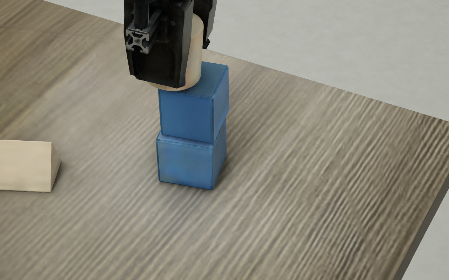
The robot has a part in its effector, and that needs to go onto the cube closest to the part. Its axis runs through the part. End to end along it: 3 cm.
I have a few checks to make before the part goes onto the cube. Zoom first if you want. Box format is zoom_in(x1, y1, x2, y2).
zoom_in(50, 0, 260, 210)
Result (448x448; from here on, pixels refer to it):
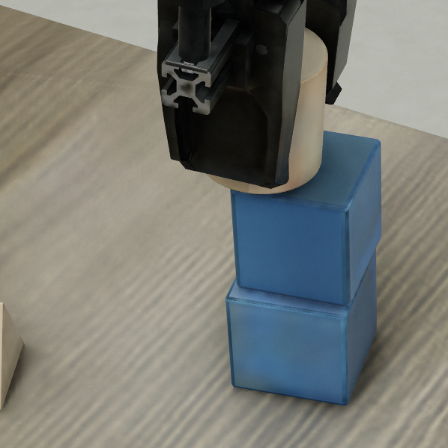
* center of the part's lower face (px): (259, 158)
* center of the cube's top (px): (306, 163)
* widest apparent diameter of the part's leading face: 123 px
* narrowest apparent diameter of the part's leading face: 72 px
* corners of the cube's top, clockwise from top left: (268, 119), (383, 137), (347, 209), (227, 189)
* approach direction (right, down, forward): [0.01, 0.77, 0.64]
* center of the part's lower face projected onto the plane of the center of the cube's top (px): (260, 164)
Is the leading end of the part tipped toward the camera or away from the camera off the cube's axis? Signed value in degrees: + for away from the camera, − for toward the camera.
1
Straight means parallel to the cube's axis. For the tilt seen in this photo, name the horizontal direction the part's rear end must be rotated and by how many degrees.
Left, 4°
